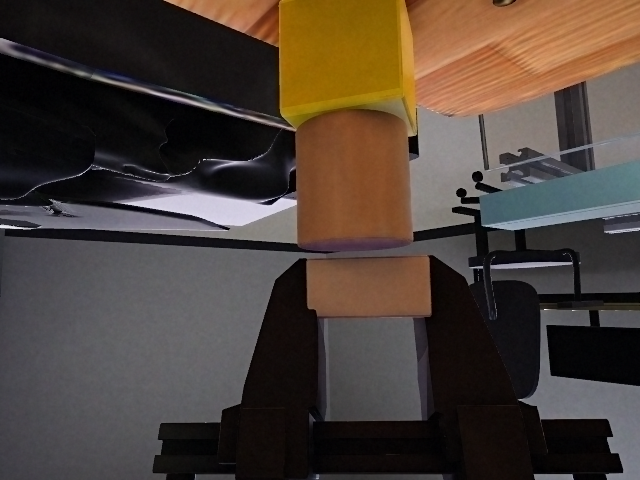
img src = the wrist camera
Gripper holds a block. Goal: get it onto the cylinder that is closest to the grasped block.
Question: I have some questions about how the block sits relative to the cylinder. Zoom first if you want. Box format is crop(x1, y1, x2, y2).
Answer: crop(250, 160, 450, 360)
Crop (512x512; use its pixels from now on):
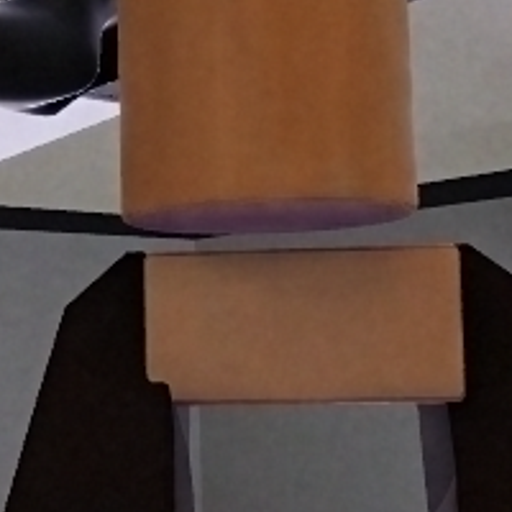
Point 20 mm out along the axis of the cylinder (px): [276, 426]
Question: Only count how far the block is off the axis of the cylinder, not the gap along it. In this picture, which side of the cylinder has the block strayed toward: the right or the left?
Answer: It has strayed toward the right.
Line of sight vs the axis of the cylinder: 84°
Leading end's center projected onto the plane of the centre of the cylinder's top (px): [298, 230]
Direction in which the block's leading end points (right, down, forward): [-0.01, -0.99, 0.17]
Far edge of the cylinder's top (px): [271, 234]
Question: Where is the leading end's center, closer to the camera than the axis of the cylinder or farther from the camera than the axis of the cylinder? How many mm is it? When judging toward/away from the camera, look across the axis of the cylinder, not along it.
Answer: Unclear from this view: probably between 7 mm farther and 17 mm farther. A closer look or another angle would help.
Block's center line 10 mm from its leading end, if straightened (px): [303, 358]
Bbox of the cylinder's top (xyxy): [121, 200, 417, 235]
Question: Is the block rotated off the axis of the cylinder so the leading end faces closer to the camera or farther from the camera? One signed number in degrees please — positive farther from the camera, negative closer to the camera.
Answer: +3
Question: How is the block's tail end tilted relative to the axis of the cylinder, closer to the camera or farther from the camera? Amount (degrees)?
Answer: Closer, 3°
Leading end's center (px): [299, 264]
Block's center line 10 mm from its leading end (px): [302, 358]
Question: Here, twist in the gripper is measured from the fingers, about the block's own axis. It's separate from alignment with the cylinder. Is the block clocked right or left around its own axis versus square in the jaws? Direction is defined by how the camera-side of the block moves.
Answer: Left
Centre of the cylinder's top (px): [268, 220]
